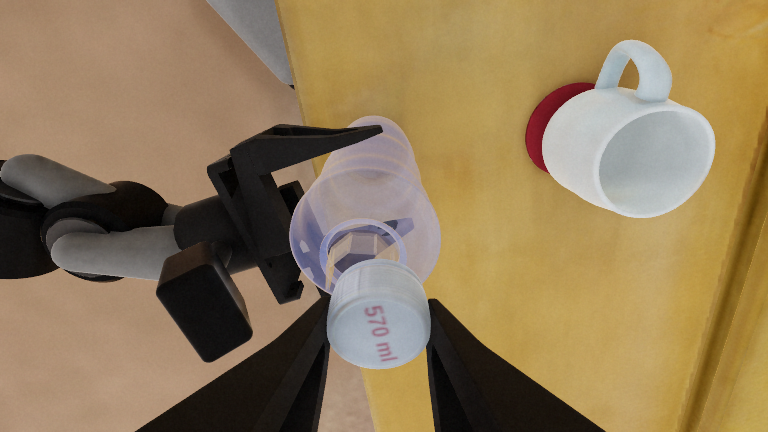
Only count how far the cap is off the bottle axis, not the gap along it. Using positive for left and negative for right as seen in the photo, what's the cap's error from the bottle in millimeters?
-7.2 mm
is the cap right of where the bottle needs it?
yes
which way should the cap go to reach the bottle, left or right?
left
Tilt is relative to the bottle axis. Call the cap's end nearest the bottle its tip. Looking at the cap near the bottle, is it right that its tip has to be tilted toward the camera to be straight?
No
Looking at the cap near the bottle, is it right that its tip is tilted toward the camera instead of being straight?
Yes
